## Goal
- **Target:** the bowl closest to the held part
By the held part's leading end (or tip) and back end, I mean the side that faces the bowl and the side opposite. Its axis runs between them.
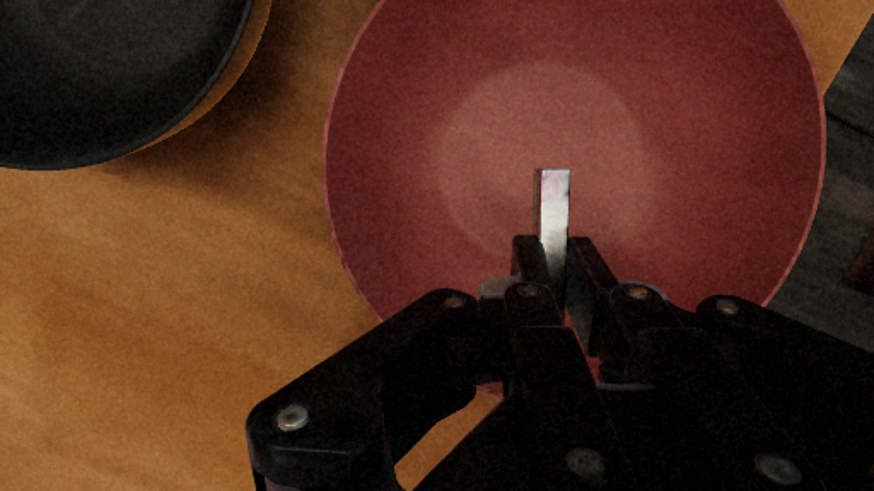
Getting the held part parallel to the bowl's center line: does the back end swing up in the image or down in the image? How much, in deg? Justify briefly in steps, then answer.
Leading end at (544, 254)
10 mm back along its center line: (550, 259)
If it were straight, that would be at (549, 260)
The difference has a component of 1.8 px up in the image
At about 3.05 px/mm, that's 1.8 / 3.05 = 0.6 mm
Its back end leans asin(0.6 / 10) = 3° that way, so its leading end points down in the image
=> 3° down

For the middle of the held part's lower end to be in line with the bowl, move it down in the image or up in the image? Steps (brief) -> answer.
Leading end at (544, 254), bowl at (568, 176)
Gap along the axis ≈ 6.9 mm
Pushed straight in, it lands at (541, 249)
Its miss has a component of 73.5 px down in the image
Scale that way ≈ 2.87 px/mm
Offset = 73.5 / 2.87 = 25.6 mm
=> up

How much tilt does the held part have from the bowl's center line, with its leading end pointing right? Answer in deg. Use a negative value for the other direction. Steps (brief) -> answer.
Leading end at (544, 254)
10 mm back along its center line: (550, 259)
If it were straight, that would be at (549, 260)
The difference has a component of 1.2 px right
At about 3.16 px/mm, that's 1.2 / 3.16 = 0.4 mm
Its back end leans asin(0.4 / 10) = 2° that way, so its leading end points left
=> -2

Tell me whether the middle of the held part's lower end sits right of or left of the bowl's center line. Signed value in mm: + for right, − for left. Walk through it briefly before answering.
Leading end at (544, 254), bowl at (568, 176)
Gap along the axis ≈ 6.9 mm
Pushed straight in, it lands at (541, 249)
Its miss has a component of 23.7 px left
Scale that way ≈ 2.91 px/mm
Offset = 23.7 / 2.91 = 8.1 mm
=> -8.1

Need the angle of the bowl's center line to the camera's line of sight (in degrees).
13

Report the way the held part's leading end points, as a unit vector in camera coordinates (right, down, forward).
[0.00, -0.14, 0.99]

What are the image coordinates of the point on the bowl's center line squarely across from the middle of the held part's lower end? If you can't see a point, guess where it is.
(572, 177)

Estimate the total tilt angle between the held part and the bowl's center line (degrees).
4
